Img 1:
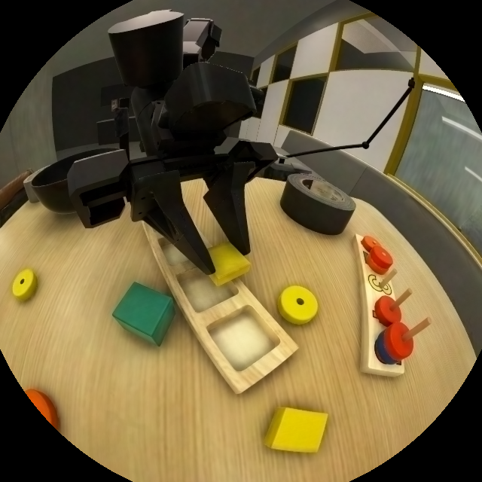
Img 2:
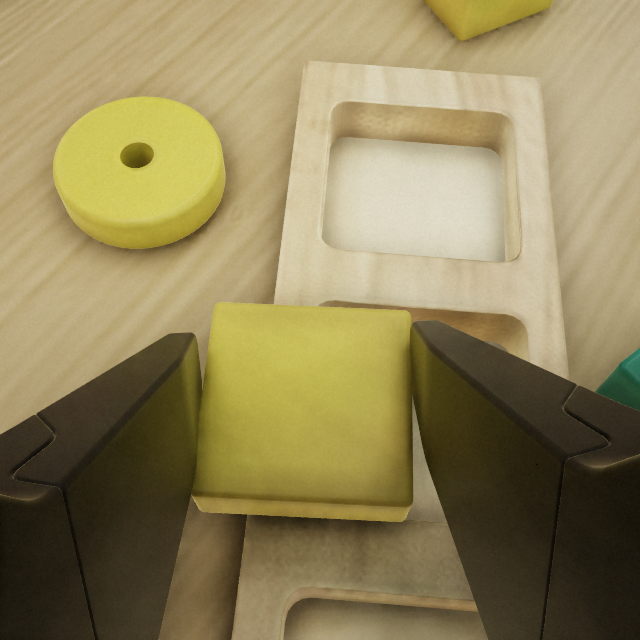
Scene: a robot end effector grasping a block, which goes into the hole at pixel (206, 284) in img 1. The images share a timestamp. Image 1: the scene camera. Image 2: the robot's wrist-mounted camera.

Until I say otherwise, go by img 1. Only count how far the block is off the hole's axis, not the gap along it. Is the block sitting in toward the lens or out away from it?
out
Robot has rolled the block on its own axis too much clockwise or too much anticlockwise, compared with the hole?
anticlockwise
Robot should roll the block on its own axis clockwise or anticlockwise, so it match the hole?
clockwise
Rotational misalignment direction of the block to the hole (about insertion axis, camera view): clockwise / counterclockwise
counterclockwise
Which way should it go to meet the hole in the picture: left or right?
Left
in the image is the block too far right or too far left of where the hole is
too far right
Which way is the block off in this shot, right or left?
It's off to the right.
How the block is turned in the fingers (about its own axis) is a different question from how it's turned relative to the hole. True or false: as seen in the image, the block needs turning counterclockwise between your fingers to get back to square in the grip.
True
